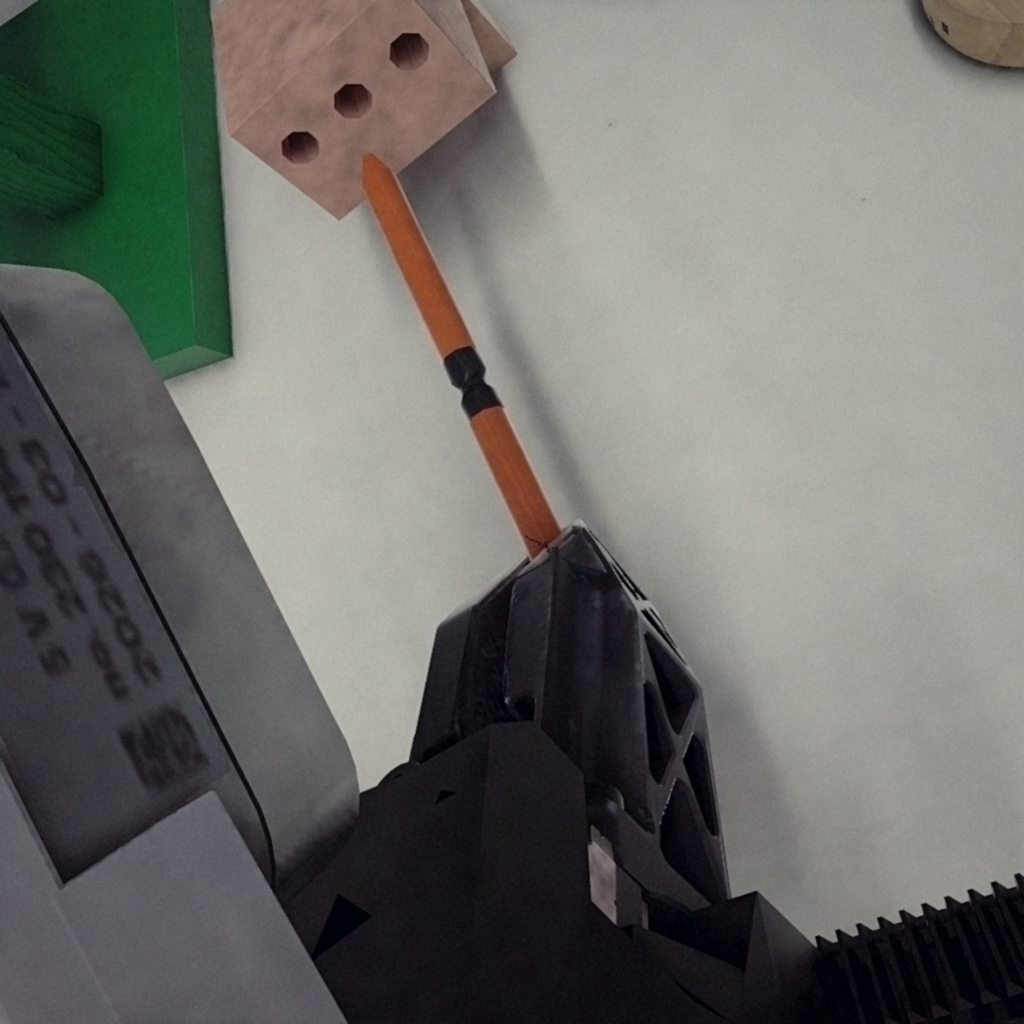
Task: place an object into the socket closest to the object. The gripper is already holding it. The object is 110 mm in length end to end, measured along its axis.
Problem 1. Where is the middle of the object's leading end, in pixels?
[368, 158]
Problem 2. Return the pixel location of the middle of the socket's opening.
[353, 101]
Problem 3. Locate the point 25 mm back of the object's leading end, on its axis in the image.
[413, 256]
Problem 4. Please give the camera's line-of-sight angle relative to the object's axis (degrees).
49.5
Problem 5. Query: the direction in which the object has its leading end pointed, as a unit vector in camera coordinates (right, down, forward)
[-0.39, -0.87, 0.31]
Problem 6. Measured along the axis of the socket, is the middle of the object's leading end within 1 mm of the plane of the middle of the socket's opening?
no
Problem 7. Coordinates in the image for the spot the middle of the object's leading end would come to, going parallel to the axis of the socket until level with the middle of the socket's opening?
[352, 100]
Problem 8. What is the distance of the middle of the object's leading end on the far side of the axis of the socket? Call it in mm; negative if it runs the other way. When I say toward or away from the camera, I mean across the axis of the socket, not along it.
-0.3
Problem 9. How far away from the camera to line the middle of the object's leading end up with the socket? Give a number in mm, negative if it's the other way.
0.3
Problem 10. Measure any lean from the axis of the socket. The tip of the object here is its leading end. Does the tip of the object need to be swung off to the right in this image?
Yes.
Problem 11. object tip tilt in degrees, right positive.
-8.2
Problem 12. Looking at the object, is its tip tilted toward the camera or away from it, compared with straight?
toward
